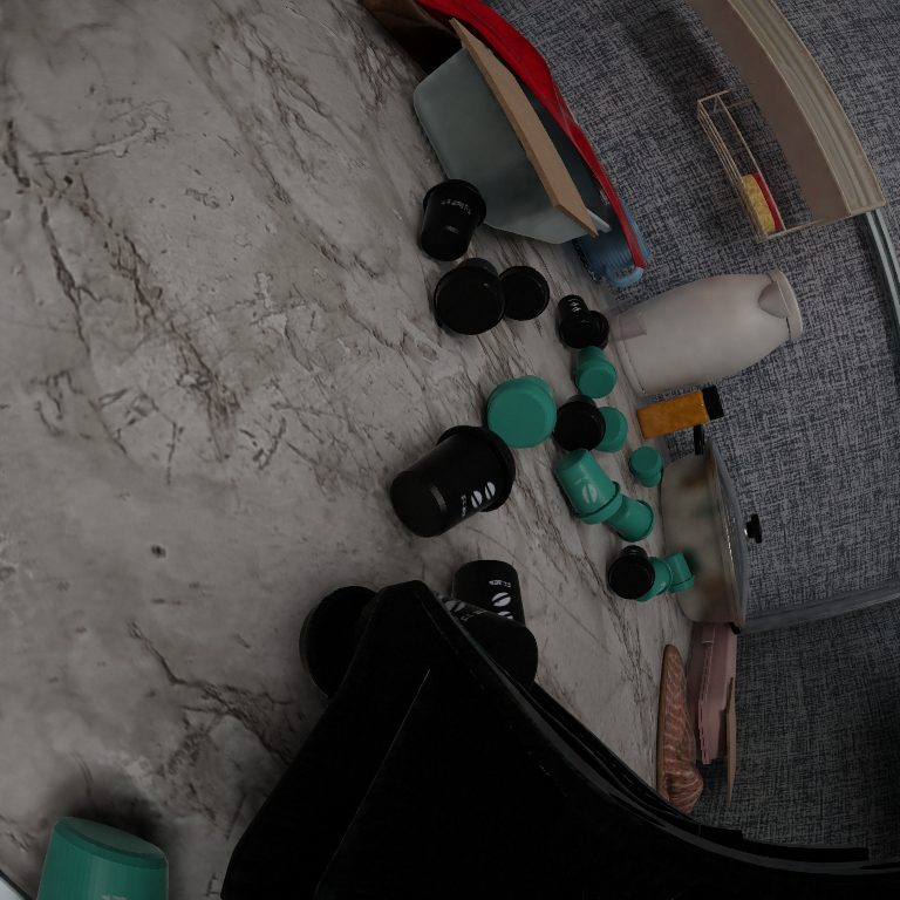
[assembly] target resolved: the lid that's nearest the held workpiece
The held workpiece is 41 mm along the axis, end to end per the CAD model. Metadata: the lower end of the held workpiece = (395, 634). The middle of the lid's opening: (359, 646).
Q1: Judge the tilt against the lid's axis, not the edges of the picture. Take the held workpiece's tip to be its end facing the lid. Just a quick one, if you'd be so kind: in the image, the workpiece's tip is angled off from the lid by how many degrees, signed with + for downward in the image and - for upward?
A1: -14°
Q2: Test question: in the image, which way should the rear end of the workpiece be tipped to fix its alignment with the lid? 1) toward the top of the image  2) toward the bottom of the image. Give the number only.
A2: 1
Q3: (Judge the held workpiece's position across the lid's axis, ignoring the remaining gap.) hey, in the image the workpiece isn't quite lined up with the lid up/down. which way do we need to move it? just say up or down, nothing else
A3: down
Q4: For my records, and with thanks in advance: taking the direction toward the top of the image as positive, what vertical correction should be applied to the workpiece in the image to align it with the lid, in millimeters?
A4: -4 mm
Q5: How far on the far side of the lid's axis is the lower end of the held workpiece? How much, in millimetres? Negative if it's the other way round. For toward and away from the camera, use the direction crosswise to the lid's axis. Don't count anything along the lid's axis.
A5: +5
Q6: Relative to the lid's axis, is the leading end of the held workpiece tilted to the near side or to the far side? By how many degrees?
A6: far side, 4°
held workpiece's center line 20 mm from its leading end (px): (445, 653)
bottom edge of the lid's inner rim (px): (358, 700)
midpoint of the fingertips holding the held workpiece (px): (472, 614)
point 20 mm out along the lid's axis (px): (409, 649)
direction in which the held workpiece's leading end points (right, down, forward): [-0.72, 0.03, 0.69]
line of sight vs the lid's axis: 41°
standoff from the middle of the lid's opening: 10 mm
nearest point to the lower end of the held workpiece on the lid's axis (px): (382, 648)
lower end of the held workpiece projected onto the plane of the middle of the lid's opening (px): (372, 633)
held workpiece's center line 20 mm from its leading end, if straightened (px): (450, 634)
